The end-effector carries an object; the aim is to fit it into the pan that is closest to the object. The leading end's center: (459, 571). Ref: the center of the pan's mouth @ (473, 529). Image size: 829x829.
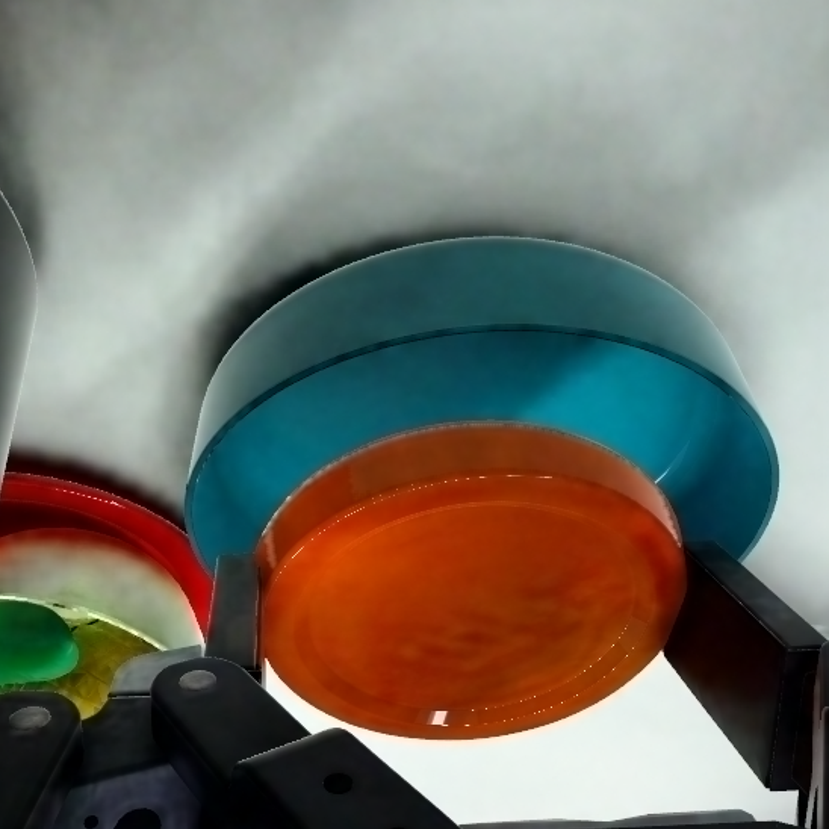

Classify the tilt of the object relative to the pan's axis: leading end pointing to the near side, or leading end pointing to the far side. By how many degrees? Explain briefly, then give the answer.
If it were straight, the object would be seen about 58° from end-on
It's seen about 52° from end-on
Its tail end leans 58 - 52 = 6° to the near side, so its leading end points to the far side
Answer: 6° to the far side
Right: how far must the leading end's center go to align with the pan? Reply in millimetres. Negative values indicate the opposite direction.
3.1
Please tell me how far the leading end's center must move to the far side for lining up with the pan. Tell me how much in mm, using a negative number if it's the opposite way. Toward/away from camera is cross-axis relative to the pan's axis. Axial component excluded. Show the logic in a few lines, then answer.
Leading end at (459, 571), pan at (473, 529)
Gap along the axis ≈ 22.0 mm
Pushed straight in, it lands at (451, 468)
Its miss has a component of 62.2 px to the near side
Scale that way ≈ 3.11 px/mm
Offset = 62.2 / 3.11 = 20.0 mm
Answer: 20.0
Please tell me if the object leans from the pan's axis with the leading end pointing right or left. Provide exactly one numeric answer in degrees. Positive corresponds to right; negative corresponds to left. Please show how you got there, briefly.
Leading end at (459, 571)
10 mm back along its center line: (469, 620)
If it were straight, that would be at (464, 624)
The difference has a component of 5.8 px right
At about 6.22 px/mm, that's 5.8 / 6.22 = 0.9 mm
Its tail end leans asin(0.9 / 10) = 5° that way, so its leading end points left
Answer: -5
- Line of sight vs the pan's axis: 56°
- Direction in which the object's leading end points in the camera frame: [-0.07, -0.66, 0.75]
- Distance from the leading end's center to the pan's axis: 20.3 mm
